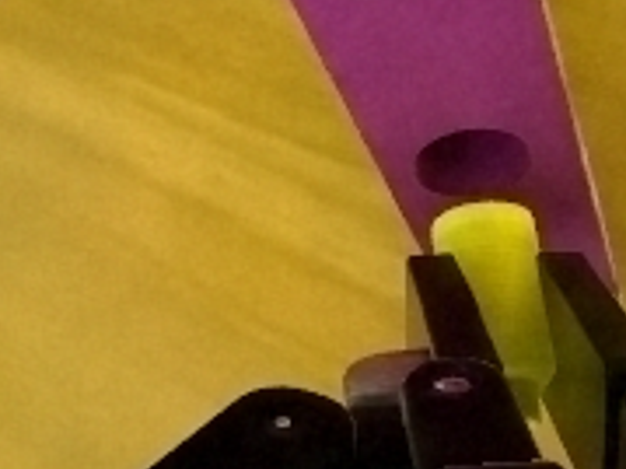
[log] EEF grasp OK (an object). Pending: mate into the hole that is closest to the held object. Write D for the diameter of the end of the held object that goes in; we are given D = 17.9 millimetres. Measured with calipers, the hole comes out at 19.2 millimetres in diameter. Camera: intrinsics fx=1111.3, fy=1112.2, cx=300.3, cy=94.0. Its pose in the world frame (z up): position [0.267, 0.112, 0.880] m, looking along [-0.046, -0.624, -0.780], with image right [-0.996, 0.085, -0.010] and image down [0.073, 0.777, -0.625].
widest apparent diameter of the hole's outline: 119 px
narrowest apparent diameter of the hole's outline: 67 px
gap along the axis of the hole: 10 mm
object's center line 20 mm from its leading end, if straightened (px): [498, 340]
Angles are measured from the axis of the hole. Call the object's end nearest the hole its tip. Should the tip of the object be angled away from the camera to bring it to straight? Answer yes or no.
yes
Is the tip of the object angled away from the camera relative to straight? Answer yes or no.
no
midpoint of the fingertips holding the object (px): [490, 315]
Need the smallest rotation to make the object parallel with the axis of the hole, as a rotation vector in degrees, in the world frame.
[6, 0, -1]
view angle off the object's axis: 64.9°
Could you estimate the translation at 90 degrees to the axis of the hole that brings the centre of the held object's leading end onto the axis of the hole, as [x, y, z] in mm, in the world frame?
[0.5, 0.0, 1.5]
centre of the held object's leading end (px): [482, 224]
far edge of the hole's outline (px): [476, 196]
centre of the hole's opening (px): [472, 164]
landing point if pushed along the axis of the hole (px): [474, 169]
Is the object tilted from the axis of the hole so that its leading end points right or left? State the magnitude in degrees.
right, 0.5°
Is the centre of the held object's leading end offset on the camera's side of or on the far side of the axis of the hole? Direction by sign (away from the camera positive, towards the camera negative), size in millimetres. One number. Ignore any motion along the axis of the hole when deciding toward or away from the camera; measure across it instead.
2
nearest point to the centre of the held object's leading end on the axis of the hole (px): [480, 219]
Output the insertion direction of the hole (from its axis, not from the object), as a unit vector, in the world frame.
[-0.07, -1.00, 0.00]
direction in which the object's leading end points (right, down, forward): [-0.03, -0.84, 0.54]
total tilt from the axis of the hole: 6.3°
